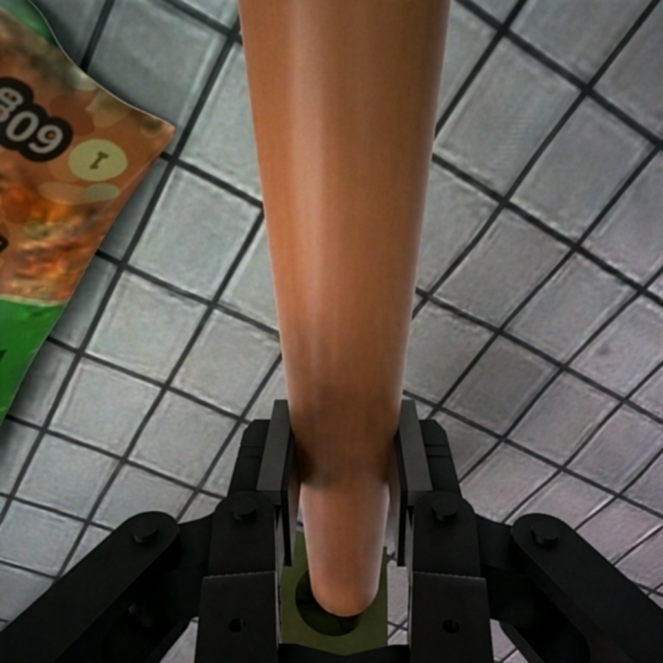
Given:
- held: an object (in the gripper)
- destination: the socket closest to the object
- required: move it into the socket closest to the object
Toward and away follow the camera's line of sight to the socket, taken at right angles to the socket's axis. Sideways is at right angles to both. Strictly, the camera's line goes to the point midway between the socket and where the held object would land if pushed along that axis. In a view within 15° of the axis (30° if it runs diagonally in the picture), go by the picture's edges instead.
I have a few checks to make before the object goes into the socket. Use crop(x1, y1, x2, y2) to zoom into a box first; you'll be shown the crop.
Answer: crop(220, 380, 490, 650)
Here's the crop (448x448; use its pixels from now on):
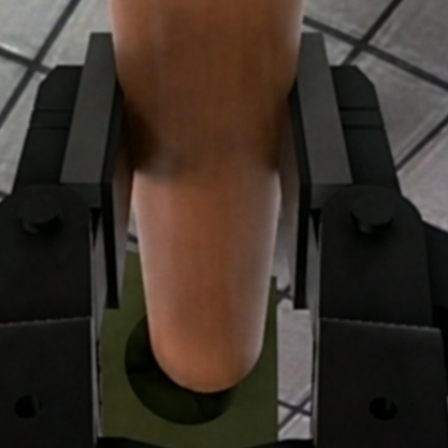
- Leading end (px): [206, 334]
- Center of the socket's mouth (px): [184, 362]
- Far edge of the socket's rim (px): [209, 314]
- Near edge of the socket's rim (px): [156, 415]
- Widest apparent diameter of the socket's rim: 125 px
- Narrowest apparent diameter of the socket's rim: 112 px
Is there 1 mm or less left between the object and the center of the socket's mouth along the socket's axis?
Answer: No
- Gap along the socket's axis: 17.5 mm
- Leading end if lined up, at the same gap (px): [201, 329]
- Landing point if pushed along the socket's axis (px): [189, 367]
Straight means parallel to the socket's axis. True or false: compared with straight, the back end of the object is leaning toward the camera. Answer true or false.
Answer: true
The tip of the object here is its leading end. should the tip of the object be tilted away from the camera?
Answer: no
